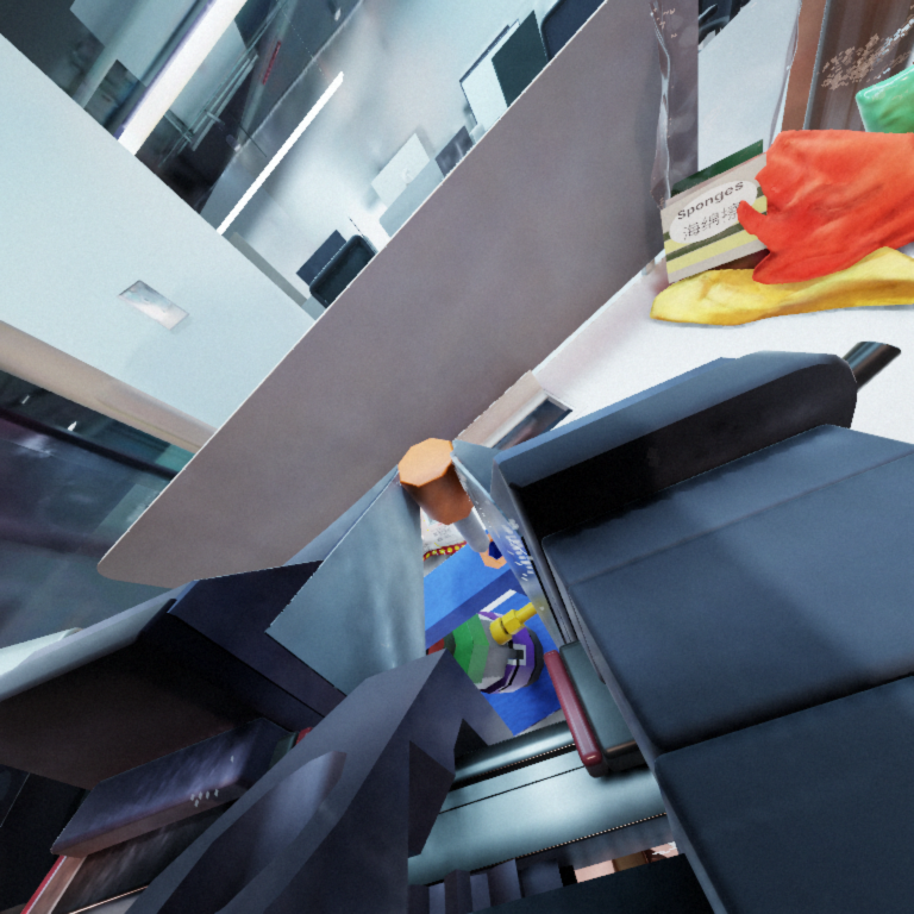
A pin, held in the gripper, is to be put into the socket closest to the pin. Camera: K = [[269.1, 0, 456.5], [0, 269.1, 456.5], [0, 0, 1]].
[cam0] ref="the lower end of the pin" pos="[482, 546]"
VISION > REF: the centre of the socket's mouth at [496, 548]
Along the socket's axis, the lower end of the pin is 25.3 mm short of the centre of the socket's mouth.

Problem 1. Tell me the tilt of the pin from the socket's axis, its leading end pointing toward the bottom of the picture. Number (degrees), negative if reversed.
12.3
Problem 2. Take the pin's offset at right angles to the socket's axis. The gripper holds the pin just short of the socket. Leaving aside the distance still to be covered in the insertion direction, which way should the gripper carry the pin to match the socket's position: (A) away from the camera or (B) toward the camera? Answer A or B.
A
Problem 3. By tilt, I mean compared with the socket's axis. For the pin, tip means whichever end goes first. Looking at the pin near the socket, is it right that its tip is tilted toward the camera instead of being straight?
No
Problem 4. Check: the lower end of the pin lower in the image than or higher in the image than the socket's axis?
Lower
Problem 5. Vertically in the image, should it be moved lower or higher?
Higher
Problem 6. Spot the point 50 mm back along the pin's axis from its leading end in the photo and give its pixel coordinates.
[446, 493]
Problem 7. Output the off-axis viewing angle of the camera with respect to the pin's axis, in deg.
27.5 deg
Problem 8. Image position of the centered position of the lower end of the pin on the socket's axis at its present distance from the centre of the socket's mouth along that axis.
[472, 534]
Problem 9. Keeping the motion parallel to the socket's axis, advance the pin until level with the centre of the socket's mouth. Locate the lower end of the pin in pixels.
[505, 560]
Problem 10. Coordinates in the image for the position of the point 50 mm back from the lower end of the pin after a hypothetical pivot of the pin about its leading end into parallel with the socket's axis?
[415, 508]
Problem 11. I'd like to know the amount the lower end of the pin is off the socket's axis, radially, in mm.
9.7 mm
